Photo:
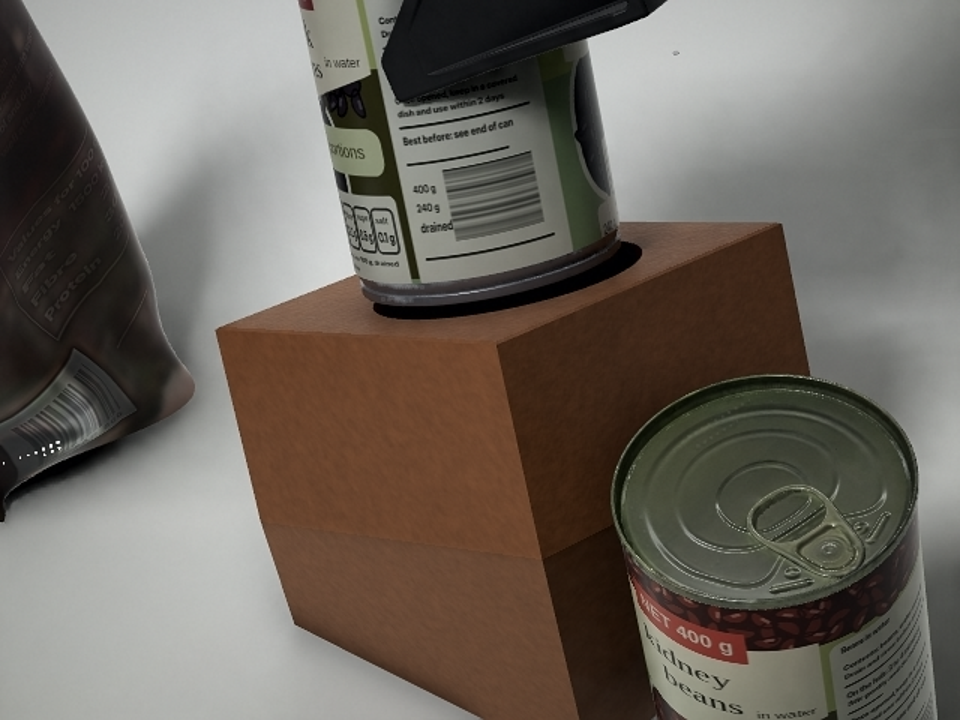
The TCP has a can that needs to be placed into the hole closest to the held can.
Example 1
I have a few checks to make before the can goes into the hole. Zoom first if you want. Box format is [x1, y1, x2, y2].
[220, 0, 800, 580]
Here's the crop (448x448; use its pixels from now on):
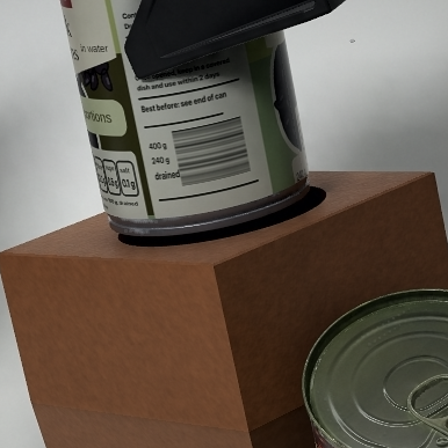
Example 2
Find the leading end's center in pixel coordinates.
[209, 205]
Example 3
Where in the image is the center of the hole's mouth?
[221, 214]
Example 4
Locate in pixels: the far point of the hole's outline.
[217, 194]
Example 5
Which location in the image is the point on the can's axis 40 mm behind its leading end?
[188, 95]
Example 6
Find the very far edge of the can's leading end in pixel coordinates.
[205, 182]
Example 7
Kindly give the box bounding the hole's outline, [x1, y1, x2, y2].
[118, 184, 326, 246]
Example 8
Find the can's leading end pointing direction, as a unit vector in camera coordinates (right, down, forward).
[0.19, 0.95, 0.27]
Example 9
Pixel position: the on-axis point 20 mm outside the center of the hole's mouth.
[210, 159]
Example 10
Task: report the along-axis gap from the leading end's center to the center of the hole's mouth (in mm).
3.3 mm
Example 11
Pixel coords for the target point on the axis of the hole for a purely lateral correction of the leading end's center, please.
[220, 205]
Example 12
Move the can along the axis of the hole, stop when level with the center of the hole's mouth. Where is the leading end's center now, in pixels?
[211, 214]
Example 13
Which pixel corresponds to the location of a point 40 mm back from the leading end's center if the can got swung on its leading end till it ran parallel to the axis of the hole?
[186, 95]
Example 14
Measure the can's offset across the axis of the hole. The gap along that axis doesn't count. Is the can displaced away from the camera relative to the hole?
Yes
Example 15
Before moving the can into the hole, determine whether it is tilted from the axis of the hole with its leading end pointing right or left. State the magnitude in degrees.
Left, 0.9°
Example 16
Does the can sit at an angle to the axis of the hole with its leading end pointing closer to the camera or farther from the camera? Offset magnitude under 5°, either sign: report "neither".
neither
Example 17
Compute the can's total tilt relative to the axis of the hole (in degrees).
2.1°
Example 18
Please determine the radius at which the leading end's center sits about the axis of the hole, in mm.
5.5 mm
